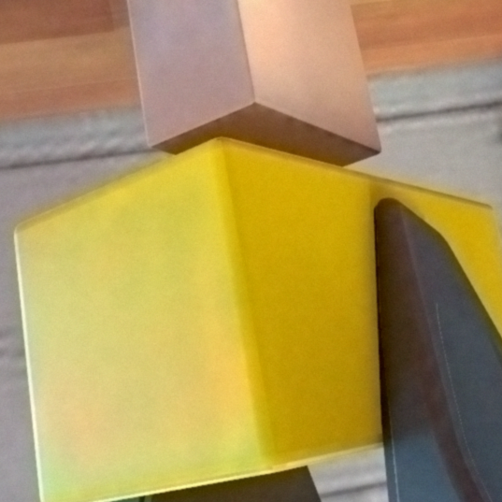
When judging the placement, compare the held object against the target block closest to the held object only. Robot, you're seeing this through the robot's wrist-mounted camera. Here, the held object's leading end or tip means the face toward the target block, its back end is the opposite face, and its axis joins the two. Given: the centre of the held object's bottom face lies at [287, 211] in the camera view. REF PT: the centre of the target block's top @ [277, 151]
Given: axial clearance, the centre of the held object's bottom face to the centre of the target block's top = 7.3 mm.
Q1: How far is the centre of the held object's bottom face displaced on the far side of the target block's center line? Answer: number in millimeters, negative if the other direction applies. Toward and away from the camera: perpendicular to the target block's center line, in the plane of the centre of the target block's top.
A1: 2

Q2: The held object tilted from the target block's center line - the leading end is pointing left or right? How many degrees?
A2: 0°

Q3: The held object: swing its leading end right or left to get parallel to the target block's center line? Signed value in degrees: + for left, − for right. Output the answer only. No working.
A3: 0

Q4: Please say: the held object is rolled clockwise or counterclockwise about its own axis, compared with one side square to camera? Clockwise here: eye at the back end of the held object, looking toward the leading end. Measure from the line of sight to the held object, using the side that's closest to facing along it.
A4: counterclockwise

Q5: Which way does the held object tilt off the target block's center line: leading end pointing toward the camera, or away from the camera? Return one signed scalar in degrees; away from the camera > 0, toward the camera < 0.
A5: -1

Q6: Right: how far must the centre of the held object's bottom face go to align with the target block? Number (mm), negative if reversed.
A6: 0

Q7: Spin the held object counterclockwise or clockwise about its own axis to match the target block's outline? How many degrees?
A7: clockwise, 2°
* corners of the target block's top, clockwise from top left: [146, 150], [258, 102], [389, 152], [291, 187]
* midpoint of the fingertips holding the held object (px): [306, 254]
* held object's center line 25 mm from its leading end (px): [327, 424]
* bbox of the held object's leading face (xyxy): [5, 130, 495, 257]
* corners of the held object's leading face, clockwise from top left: [5, 224], [220, 130], [495, 202], [324, 257]
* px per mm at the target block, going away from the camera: 2.6
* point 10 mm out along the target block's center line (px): [291, 230]
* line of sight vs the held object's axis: 76°
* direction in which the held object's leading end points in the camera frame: [-0.18, -0.94, 0.29]
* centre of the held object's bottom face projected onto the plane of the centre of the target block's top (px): [277, 155]
